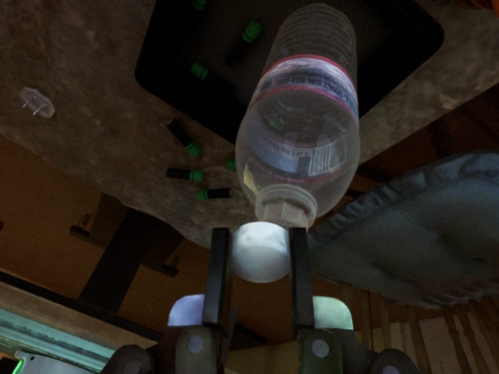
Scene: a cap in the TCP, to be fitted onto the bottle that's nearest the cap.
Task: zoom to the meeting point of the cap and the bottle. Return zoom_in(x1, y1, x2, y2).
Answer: zoom_in(170, 150, 320, 300)
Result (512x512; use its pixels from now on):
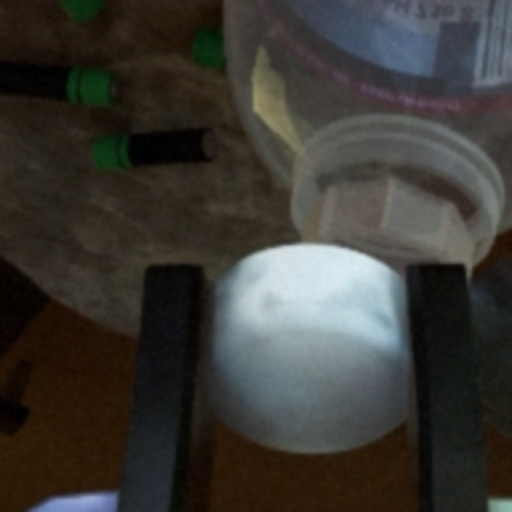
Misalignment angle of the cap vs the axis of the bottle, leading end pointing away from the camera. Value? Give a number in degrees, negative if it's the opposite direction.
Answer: 9.8
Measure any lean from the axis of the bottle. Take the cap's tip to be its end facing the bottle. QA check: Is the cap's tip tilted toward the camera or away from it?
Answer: The tip is tilted 9.8° away from the camera.
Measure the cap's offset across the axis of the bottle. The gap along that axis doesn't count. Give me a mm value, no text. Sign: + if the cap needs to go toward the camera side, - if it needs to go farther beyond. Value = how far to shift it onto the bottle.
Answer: 3.0
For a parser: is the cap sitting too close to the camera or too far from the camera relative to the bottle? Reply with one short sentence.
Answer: It is too far from the camera.
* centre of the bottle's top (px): [380, 280]
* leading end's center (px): [310, 320]
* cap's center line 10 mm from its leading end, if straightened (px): [294, 392]
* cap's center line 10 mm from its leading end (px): [309, 386]
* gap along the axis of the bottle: 5.9 mm
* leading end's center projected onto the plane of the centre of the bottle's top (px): [319, 281]
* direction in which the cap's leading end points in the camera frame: [0.04, -0.62, 0.78]
